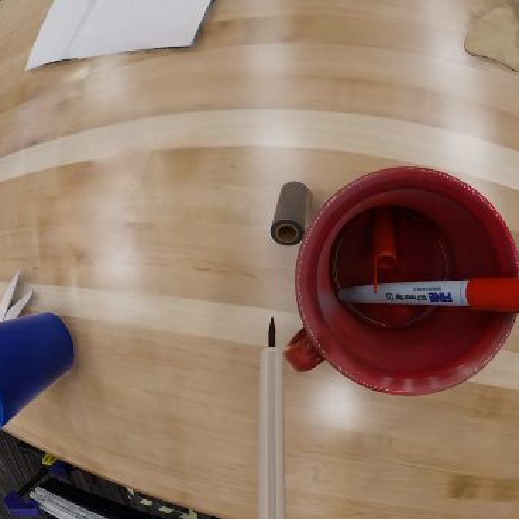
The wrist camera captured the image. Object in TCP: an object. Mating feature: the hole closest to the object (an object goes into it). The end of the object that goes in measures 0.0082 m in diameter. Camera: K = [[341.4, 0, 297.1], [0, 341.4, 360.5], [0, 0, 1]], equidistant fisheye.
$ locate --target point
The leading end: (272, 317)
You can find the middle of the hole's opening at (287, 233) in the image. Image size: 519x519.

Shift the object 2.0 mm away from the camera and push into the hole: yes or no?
No. That move goes the wrong way. Swing the object's back end 7 degrees left, pivoting on its leading end. Shift the object 2.0 mm towards the camera. Then guide it straight in.
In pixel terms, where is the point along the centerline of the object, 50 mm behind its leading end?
(271, 447)
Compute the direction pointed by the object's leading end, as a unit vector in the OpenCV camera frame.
[-0.03, -0.86, 0.51]
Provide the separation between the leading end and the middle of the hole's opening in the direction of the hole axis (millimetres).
50.1 mm
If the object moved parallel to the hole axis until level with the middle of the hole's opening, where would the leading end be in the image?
(287, 236)
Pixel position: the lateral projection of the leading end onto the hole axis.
(272, 314)
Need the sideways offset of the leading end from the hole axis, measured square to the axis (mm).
2.0 mm
